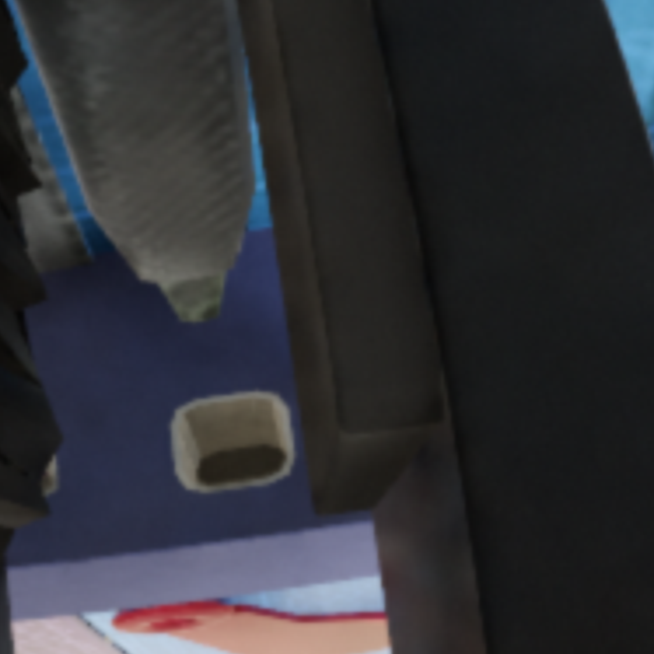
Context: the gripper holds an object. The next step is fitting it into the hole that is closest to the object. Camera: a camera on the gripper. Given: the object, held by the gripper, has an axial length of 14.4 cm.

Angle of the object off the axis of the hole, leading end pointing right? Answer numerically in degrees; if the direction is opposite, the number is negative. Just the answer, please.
-1
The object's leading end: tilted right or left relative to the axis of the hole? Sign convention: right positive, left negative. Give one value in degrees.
-1
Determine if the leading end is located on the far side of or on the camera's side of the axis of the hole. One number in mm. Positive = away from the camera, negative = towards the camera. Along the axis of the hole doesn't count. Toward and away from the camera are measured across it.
8.3
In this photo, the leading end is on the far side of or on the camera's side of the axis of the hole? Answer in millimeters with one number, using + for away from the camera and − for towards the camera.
8.3
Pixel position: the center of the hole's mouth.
[232, 441]
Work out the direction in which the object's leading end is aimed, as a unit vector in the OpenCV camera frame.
[0.11, 0.41, 0.91]
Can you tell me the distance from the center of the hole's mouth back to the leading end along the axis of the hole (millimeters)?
16.7
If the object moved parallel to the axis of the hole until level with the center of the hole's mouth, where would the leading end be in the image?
[216, 377]
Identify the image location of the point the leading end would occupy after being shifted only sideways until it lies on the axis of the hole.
[217, 388]
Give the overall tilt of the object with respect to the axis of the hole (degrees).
2
